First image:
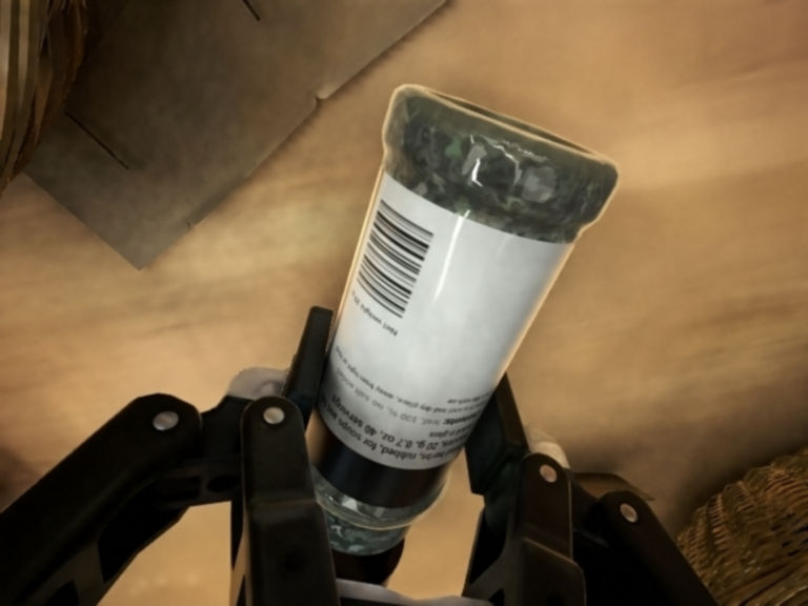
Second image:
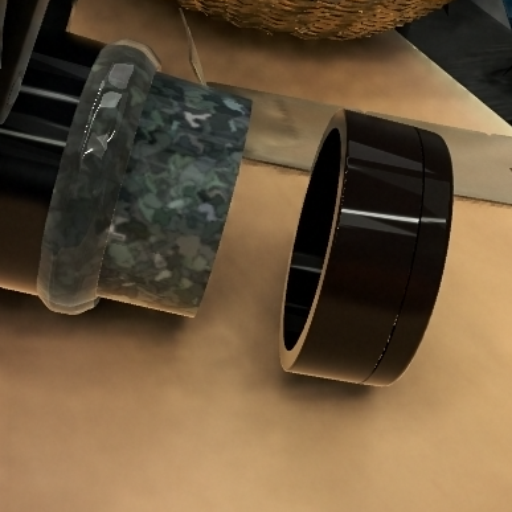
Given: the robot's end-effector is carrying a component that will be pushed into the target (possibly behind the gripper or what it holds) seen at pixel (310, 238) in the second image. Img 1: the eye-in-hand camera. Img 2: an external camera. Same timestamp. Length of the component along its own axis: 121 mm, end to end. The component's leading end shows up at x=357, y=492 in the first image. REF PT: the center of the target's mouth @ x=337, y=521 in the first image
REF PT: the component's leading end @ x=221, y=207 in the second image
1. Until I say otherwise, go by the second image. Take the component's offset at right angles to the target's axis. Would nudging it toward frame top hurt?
Yes
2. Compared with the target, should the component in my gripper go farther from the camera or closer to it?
It should go closer to the camera.
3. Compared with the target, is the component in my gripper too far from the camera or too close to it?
It's too far from the camera.
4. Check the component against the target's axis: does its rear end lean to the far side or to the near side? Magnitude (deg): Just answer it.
near side, 1°
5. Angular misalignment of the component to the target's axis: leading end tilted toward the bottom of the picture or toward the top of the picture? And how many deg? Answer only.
down, 3°
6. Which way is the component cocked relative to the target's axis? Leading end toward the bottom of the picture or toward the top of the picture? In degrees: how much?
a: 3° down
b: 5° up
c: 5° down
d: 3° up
a
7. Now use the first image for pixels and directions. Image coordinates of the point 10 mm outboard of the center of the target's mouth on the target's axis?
x=344, y=502
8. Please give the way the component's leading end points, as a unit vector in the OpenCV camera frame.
[-0.31, 0.83, 0.47]
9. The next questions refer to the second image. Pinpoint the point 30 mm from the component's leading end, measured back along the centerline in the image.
x=51, y=163
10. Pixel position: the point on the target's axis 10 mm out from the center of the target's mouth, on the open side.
x=257, y=227
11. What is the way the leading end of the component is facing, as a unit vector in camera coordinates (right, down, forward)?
[0.93, 0.25, 0.28]
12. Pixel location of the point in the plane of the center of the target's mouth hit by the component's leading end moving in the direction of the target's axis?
x=311, y=226
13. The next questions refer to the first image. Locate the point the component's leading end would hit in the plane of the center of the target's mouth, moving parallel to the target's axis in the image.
x=345, y=524
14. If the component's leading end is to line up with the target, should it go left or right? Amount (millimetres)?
left, 2.8 mm
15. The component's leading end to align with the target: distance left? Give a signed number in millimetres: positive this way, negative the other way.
2.8
